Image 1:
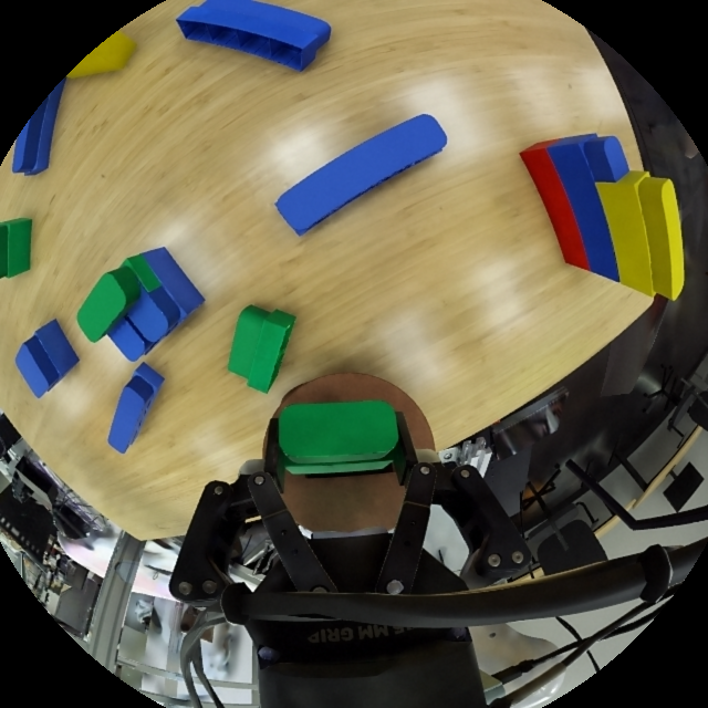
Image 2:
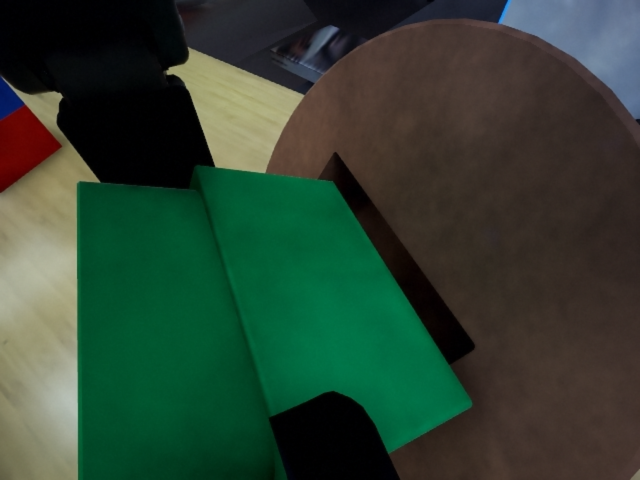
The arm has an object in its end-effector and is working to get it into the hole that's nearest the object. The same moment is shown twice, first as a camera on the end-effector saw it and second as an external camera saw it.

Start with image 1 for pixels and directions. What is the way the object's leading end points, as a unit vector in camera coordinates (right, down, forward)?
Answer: [-0.08, 0.52, 0.85]
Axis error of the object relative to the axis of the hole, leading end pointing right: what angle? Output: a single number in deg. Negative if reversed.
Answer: -1
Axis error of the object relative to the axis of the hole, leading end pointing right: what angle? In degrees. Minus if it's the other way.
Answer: -1
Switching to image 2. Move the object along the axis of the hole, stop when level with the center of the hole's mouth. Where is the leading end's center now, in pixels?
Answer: [369, 301]
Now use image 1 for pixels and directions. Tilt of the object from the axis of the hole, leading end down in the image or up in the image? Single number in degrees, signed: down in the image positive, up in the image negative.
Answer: 3
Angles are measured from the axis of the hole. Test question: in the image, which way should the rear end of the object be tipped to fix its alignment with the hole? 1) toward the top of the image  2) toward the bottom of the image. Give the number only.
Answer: 2
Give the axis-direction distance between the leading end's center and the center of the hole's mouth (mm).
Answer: 5.8
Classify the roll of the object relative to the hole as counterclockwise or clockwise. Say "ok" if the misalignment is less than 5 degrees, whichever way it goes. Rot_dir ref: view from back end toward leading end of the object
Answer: ok
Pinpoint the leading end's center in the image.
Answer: [336, 450]
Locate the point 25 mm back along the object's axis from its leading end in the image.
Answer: [337, 442]
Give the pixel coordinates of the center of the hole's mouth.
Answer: [350, 452]
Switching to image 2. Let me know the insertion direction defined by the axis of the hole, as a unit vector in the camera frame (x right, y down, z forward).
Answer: [0.78, 0.00, 0.63]
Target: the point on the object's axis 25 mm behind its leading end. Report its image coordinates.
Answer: [268, 318]
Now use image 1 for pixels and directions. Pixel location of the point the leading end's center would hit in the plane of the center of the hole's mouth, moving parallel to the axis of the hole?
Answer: [336, 451]
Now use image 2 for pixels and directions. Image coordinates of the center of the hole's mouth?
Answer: [356, 269]
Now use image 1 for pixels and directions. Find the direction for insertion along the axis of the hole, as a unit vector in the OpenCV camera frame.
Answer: [-0.05, 0.47, 0.88]
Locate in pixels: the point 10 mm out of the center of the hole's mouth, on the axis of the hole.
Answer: [350, 450]
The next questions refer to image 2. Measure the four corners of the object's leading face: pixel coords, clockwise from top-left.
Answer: [332, 179], [475, 405], [381, 451], [290, 250]
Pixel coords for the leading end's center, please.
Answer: [354, 304]
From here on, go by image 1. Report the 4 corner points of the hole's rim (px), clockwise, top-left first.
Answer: [303, 432], [392, 426], [398, 471], [305, 478]
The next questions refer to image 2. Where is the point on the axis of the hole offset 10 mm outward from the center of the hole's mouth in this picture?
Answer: [329, 272]
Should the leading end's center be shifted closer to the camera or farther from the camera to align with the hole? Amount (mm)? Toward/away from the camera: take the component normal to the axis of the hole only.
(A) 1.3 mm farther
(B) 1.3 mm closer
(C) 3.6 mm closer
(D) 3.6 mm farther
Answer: D
